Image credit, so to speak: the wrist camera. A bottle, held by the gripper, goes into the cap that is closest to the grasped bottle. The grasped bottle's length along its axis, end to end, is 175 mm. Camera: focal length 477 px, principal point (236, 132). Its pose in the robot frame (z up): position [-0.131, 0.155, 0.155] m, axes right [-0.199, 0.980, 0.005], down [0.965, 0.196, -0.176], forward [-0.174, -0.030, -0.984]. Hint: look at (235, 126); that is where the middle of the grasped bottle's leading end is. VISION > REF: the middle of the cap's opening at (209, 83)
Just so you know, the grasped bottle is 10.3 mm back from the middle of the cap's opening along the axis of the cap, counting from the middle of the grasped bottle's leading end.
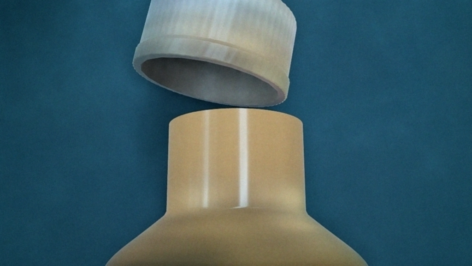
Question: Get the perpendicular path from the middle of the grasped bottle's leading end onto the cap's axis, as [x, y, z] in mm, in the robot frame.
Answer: [0.0, -9.2, -2.1]

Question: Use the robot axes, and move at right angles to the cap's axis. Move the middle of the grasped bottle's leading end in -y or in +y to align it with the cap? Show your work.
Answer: Move right ≈ -9.0 mm, along [0.00, 1.00, -0.07]
Move away from the camera ≈ 2.7 mm, along [0.00, -0.07, -1.00]
y: -9.0 × 1.0 + 2.7 × -0.07 = -9.2 mm
=> -y

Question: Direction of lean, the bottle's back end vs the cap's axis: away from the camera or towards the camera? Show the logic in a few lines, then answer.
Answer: If it were straight, the bottle would be seen about 79° from end-on
It's seen about 76° from end-on
Its back end leans 79 - 76 = 3° towards the camera, so its leading end points away from the camera
=> Towards

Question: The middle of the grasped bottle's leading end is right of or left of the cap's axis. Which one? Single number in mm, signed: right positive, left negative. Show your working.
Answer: Leading end at (235, 126), cap at (209, 83)
Gap along the axis ≈ 10.3 mm
Pushed straight in, it lands at (243, 88)
Its miss has a component of 34.3 px right
Scale that way ≈ 3.81 px/mm
Offset = 34.3 / 3.81 = 9.0 mm
=> +9.0

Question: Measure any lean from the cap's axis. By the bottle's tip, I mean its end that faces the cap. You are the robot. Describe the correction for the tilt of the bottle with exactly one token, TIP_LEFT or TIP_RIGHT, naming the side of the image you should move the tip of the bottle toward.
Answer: TIP_RIGHT

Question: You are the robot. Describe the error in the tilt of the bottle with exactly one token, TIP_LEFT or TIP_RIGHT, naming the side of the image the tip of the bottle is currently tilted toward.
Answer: TIP_LEFT

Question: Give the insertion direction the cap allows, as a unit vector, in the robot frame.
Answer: [-1.00, 0.00, 0.00]

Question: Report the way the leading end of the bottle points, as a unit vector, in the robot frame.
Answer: [-0.98, -0.20, -0.06]

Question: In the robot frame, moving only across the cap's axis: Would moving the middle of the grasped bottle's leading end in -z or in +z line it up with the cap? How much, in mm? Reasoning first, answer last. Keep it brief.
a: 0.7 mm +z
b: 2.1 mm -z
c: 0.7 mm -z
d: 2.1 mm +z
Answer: Move right ≈ -9.0 mm, along [0.00, 1.00, -0.07]
Move away from the camera ≈ 2.7 mm, along [0.00, -0.07, -1.00]
z: -9.0 × -0.07 + 2.7 × -1.0 = -2.1 mm
=> b

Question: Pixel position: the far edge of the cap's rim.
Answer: (208, 100)

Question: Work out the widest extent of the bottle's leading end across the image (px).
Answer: 133

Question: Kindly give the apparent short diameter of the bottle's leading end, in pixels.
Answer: 33

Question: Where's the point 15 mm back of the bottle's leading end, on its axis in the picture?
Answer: (236, 185)
